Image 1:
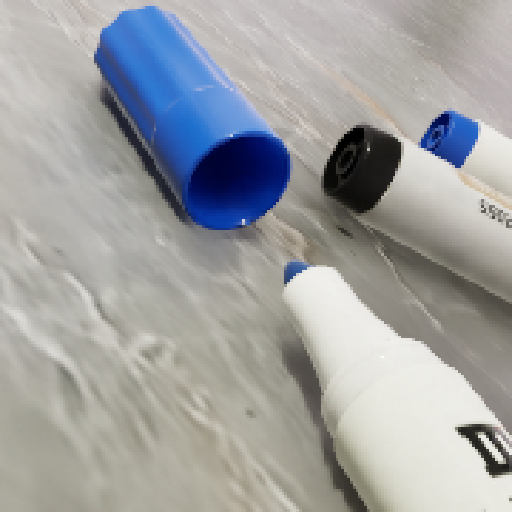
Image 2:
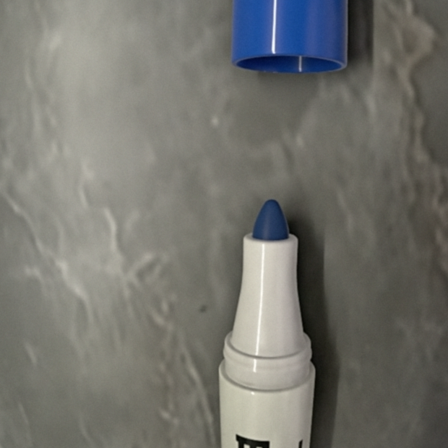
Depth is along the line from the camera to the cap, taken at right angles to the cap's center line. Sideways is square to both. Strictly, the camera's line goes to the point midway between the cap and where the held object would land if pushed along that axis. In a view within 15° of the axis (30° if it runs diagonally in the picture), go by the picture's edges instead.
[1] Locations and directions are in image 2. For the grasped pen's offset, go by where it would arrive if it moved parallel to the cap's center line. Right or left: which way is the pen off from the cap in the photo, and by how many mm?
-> Left, 2 mm
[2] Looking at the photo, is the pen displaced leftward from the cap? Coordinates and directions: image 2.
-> Yes
